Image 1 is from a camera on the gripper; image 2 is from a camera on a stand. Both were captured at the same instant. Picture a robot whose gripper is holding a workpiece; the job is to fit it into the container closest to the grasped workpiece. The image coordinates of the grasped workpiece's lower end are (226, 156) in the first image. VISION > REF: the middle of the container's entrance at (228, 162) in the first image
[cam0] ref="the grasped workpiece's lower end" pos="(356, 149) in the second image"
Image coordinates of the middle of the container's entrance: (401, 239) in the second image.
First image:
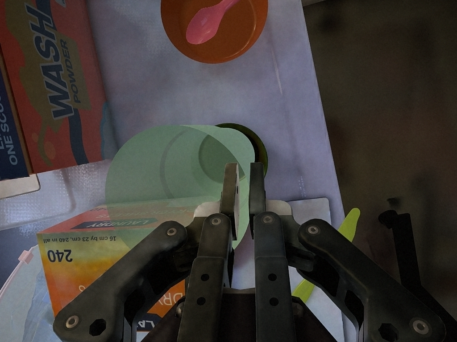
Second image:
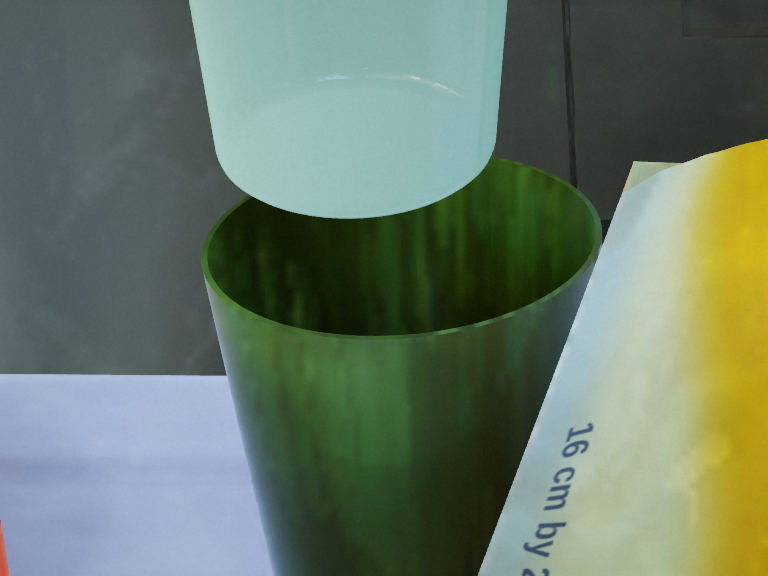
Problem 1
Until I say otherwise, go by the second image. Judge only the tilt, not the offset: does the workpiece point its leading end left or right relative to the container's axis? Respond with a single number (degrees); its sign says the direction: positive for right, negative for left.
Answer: -2.4
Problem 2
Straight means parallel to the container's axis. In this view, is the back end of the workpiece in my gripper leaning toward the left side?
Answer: No
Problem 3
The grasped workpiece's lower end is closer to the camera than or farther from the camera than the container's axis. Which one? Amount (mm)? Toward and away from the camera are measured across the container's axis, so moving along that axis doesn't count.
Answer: 2.9 mm farther
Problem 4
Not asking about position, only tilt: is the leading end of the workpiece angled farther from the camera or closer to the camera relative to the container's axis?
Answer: Farther
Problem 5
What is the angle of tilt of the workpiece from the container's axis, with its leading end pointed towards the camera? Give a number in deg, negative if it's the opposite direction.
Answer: -5.9
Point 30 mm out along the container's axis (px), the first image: (225, 165)
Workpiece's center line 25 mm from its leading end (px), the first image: (221, 160)
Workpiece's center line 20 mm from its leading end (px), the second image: (351, 56)
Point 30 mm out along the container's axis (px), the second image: (388, 98)
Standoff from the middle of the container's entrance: 18.7 mm
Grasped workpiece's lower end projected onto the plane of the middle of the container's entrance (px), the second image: (364, 236)
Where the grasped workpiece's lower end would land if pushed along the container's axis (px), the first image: (228, 154)
